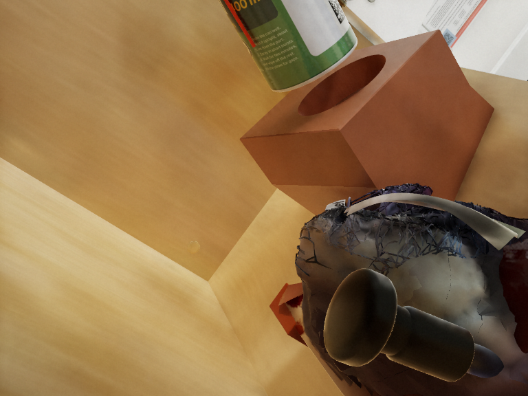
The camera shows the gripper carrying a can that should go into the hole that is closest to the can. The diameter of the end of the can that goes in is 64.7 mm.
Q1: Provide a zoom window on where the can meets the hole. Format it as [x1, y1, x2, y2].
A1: [210, 0, 430, 220]
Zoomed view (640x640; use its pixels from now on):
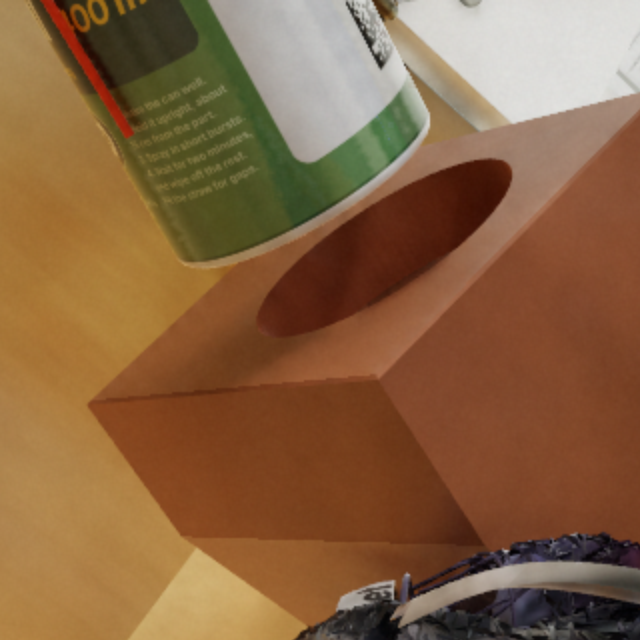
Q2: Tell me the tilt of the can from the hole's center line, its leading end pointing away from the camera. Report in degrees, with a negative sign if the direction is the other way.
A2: 1
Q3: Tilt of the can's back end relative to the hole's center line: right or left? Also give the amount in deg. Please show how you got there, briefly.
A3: Leading end at (304, 192)
30 mm back along its center line: (240, 76)
If it were straight, that would be at (233, 80)
The difference has a component of 8.0 px right
At about 4.61 px/mm, that's 8.0 / 4.61 = 1.7 mm
Its back end leans asin(1.7 / 30) = 3° that way, so its leading end points left
=> Right, 3 degrees
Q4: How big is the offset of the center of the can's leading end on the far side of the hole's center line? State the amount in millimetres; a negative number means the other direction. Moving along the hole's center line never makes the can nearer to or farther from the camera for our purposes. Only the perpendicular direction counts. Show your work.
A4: Leading end at (304, 192), hole at (381, 246)
Gap along the axis ≈ 20.9 mm
Pushed straight in, it lands at (352, 267)
Its miss has a component of 1.5 px toward the camera
Scale that way ≈ 1.27 px/mm
Offset = 1.5 / 1.27 = 1.2 mm
=> -1.2
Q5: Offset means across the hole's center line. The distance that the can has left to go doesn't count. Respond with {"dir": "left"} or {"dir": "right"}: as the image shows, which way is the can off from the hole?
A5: {"dir": "left"}
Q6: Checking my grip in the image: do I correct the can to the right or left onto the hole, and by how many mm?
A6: Right, 8.0 mm
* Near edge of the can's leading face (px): (325, 227)
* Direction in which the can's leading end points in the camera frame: [0.50, 0.77, 0.39]
